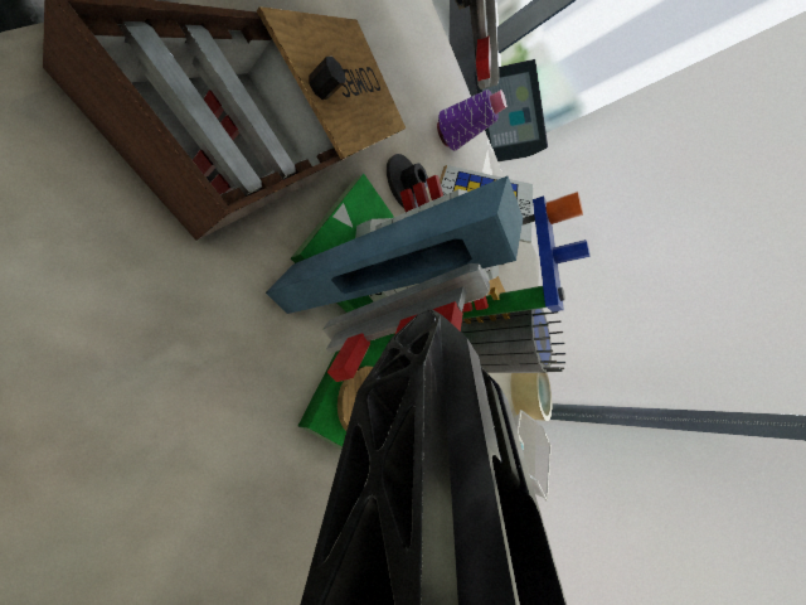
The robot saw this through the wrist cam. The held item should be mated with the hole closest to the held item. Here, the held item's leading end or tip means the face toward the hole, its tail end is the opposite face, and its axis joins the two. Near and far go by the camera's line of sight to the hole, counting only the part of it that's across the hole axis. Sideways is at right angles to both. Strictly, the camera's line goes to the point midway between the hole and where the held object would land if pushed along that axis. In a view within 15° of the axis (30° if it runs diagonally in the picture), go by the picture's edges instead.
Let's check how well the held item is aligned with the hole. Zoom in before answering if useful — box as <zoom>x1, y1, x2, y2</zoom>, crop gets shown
<zoom>270, 120, 570, 420</zoom>
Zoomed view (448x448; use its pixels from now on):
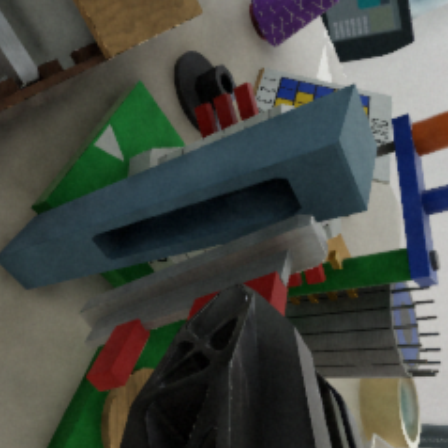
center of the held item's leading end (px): x=189, y=277
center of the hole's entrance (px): x=180, y=226
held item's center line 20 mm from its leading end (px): x=168, y=323
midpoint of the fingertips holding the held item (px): x=235, y=313
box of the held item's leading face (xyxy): [83, 208, 330, 325]
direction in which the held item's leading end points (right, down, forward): [0.25, -0.59, 0.77]
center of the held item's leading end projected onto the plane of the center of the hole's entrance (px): x=211, y=235
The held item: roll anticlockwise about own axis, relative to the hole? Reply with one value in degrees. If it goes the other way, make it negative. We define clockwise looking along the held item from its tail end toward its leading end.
3
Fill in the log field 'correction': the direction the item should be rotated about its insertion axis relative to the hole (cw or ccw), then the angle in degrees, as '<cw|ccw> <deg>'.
cw 3
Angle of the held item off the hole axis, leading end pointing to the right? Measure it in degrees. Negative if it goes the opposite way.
-1
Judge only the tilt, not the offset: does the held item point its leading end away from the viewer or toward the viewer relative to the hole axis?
away
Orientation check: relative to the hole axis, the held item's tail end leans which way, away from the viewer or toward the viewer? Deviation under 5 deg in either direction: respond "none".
toward
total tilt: 12 deg
